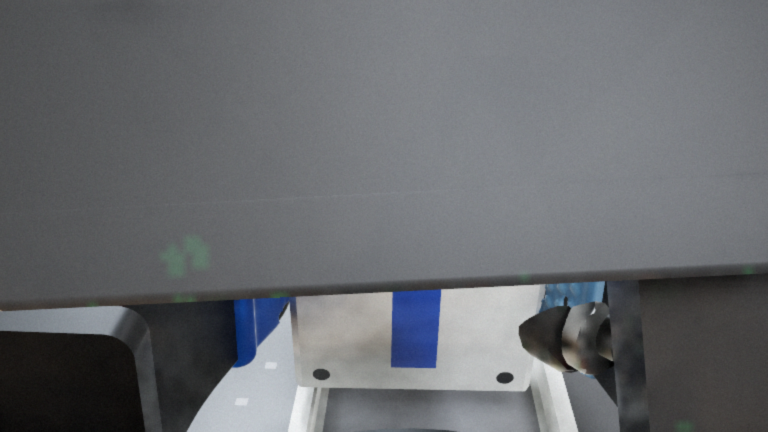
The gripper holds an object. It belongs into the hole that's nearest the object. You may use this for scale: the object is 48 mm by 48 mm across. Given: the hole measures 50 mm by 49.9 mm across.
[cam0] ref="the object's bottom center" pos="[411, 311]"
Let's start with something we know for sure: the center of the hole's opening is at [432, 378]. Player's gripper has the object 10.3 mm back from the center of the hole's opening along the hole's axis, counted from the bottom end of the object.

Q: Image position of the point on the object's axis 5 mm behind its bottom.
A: [412, 295]
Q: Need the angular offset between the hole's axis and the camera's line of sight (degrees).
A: 56
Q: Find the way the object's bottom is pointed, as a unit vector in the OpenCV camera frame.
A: [-0.01, 0.78, 0.62]
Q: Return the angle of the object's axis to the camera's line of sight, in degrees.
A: 45
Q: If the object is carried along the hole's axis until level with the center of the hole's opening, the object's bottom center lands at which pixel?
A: [410, 350]
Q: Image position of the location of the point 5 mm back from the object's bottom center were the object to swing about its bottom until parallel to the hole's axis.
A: [412, 291]
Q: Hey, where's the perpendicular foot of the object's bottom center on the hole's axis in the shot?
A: [433, 338]
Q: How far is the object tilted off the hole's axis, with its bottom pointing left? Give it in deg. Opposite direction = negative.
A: 0
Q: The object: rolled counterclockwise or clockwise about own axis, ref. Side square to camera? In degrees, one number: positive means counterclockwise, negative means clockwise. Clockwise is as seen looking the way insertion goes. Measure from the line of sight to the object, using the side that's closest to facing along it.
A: 2
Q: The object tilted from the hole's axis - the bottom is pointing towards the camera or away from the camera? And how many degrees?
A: 15° away
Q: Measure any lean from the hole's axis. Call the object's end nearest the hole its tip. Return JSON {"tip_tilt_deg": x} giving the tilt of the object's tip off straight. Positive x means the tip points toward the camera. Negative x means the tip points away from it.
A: {"tip_tilt_deg": -15}
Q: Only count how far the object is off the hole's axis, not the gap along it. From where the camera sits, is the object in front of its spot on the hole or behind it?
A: behind
